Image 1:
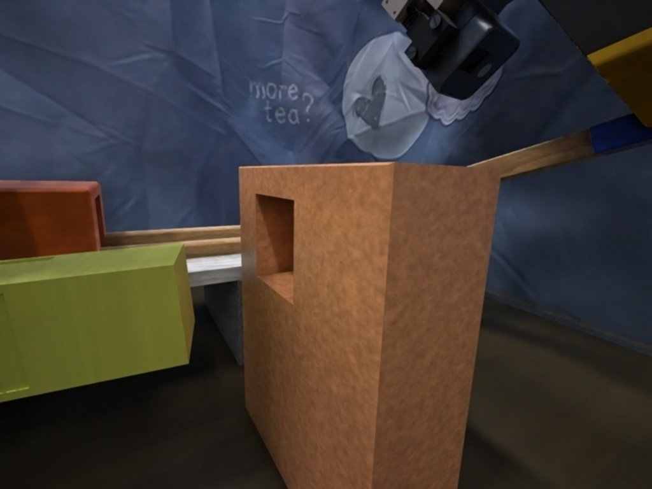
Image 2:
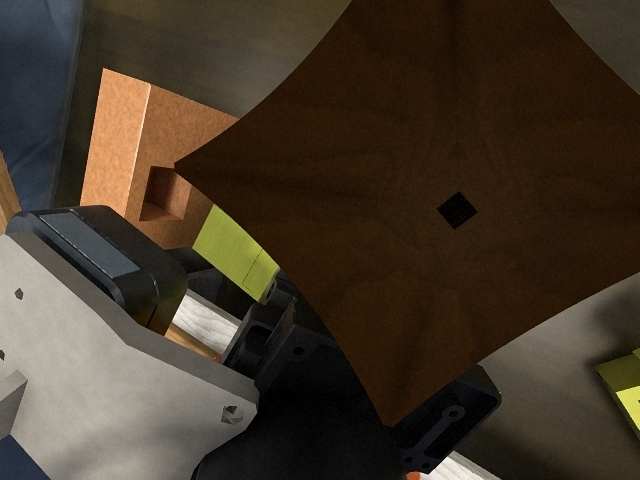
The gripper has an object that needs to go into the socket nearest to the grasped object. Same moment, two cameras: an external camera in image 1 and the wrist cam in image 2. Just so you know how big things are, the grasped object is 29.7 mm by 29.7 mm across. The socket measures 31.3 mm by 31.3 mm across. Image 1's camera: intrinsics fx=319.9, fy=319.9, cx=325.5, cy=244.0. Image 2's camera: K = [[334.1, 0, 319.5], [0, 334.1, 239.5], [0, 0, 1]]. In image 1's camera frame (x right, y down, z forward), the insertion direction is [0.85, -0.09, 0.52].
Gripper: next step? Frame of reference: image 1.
Tilt the object's tail end 13.7° nearer to the camera, pivoting on its leading end. Move the object 13.5 mm toward the top of the picture and 12.9 mm nearer to the camera. Then slide it straight in.
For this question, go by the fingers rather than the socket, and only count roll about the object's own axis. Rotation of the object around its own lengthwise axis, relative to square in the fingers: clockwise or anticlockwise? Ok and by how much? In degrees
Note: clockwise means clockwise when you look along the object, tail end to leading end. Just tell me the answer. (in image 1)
clockwise, 1.2°
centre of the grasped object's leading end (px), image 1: x=186, y=297
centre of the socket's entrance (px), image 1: x=272, y=244
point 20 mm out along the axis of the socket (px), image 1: x=209, y=249
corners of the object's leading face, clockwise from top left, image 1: x=183, y=242, x=194, y=320, x=188, y=363, x=173, y=264
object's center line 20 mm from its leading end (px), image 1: x=114, y=307
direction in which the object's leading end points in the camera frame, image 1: [0.95, -0.11, 0.30]
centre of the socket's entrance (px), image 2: x=168, y=195
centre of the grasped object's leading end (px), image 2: x=219, y=224
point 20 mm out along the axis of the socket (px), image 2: x=194, y=207
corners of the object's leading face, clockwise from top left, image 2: x=213, y=204, x=243, y=202, x=223, y=240, x=192, y=247
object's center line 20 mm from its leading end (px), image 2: x=243, y=243
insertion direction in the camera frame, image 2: [-0.86, -0.39, 0.33]
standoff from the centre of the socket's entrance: 26.3 mm
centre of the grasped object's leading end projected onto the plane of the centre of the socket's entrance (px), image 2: x=187, y=208
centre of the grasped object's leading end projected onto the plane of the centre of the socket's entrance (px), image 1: x=264, y=284
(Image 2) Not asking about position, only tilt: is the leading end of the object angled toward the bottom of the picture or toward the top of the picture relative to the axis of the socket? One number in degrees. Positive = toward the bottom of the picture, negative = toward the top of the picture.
-11.1
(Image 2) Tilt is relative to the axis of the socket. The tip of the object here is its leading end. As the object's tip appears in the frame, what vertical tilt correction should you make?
Tip tilted down
